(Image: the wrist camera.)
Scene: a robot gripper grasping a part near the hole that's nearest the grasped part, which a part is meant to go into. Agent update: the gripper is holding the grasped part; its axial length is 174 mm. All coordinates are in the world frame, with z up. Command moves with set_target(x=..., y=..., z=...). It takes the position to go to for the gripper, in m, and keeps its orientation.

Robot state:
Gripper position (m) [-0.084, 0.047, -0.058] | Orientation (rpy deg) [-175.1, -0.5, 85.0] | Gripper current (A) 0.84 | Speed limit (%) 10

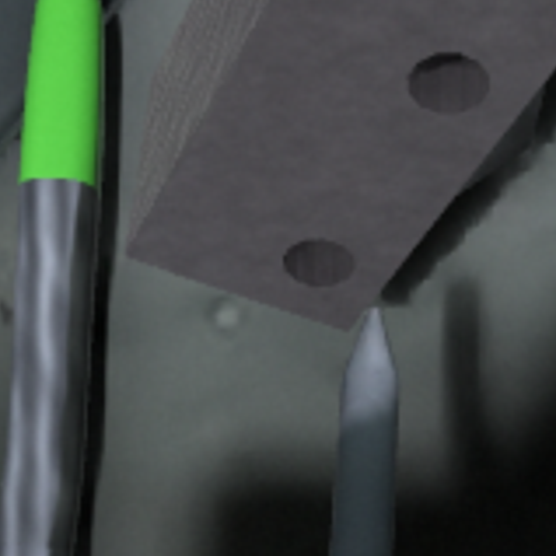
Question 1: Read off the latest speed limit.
10%

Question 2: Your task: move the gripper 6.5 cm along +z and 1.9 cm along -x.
set_target(x=-0.103, y=0.047, z=0.007)
